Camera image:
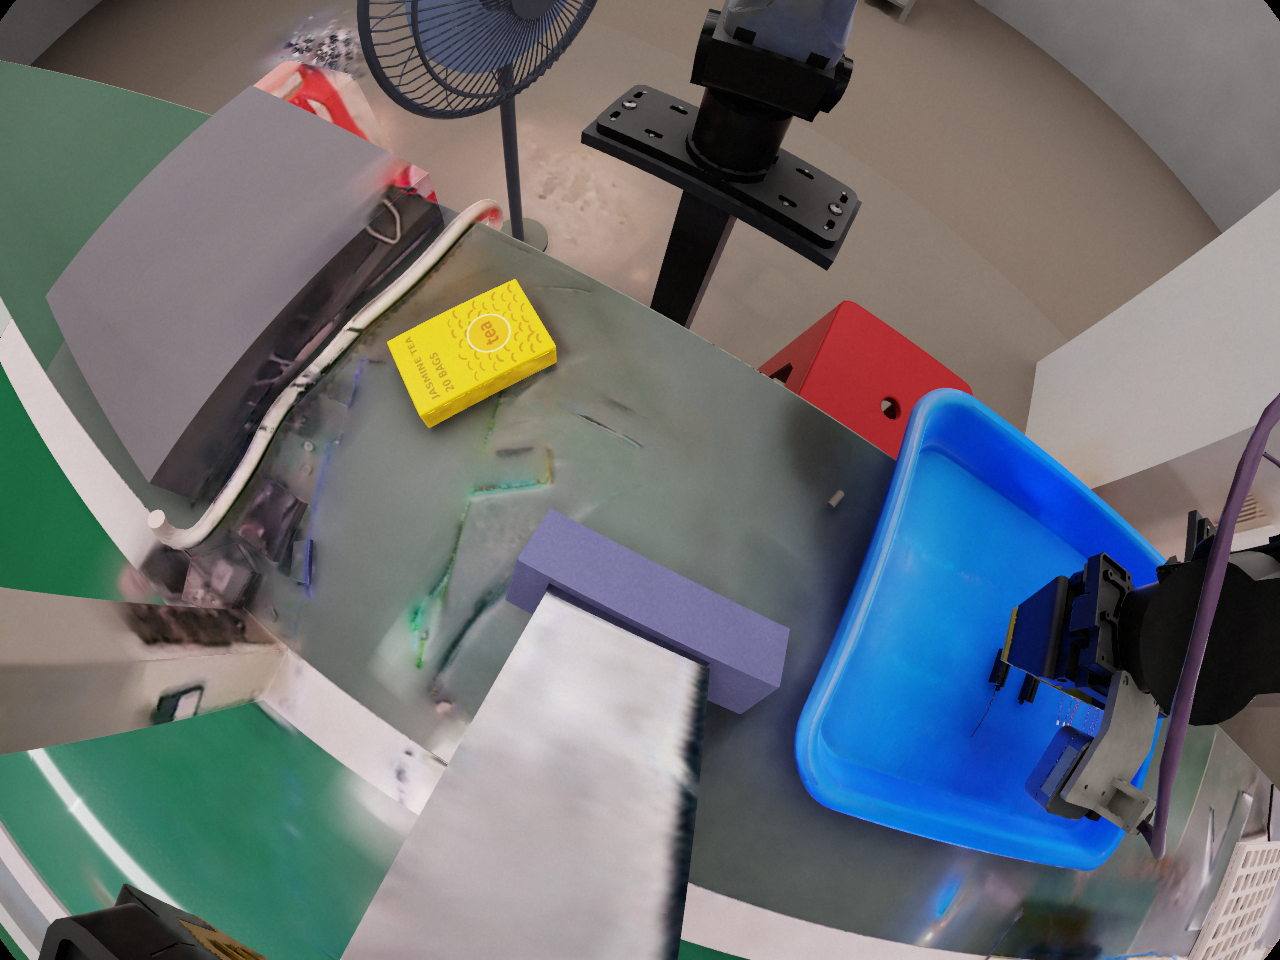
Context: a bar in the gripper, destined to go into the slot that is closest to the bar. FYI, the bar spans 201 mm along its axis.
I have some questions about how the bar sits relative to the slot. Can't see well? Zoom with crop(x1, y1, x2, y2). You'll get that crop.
crop(380, 460, 880, 960)
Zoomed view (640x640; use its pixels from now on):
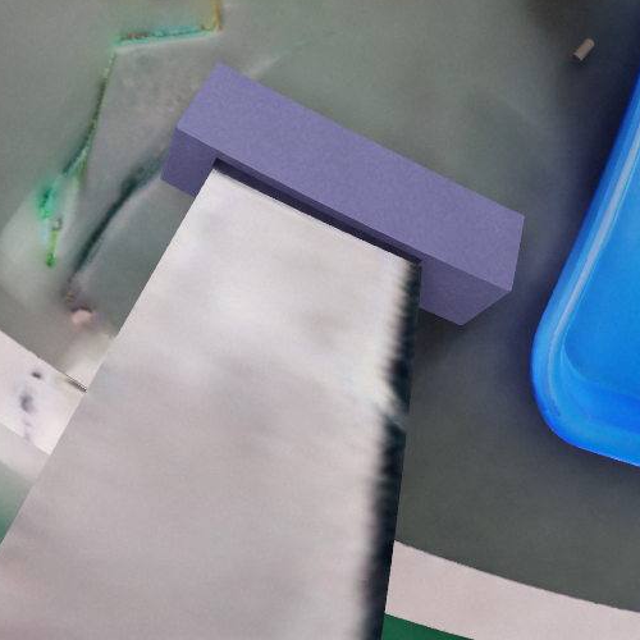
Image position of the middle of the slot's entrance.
[317, 214]
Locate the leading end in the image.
[315, 225]
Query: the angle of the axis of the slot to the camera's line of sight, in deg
56.7
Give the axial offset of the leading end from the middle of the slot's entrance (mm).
4
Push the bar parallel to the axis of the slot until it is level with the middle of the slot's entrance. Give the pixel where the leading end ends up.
[319, 215]
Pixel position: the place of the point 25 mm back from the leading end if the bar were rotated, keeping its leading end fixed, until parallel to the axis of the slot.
[290, 285]
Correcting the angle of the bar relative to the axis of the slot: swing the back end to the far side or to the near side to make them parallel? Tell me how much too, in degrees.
19.4 deg to the far side
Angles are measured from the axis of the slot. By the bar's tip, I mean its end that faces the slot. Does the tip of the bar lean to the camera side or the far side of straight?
It leans to the far side, by 19.4°.
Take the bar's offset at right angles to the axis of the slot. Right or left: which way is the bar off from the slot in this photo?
It's off to the right.
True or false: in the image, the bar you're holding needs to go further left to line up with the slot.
True
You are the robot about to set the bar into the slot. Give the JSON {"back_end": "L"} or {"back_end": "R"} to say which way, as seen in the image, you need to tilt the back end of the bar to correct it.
{"back_end": "L"}
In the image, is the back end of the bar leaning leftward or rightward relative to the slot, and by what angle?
Rightward, 3.6°
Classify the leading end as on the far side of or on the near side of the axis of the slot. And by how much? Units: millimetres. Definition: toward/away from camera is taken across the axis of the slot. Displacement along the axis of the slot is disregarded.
0 mm
